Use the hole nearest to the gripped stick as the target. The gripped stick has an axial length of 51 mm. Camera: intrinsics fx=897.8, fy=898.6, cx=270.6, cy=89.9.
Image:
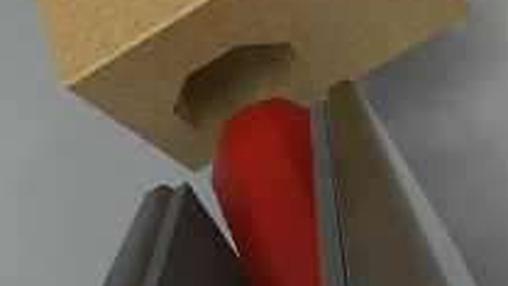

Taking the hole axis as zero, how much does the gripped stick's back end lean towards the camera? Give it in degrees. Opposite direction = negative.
-4
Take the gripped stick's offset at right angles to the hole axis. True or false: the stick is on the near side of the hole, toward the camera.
False
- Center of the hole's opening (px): (241,88)
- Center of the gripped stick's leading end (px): (257,120)
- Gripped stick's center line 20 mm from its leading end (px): (315,249)
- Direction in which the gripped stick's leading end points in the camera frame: [-0.37, -0.80, 0.46]
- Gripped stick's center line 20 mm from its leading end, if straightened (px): (312,246)
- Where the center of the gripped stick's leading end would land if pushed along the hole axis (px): (248,101)
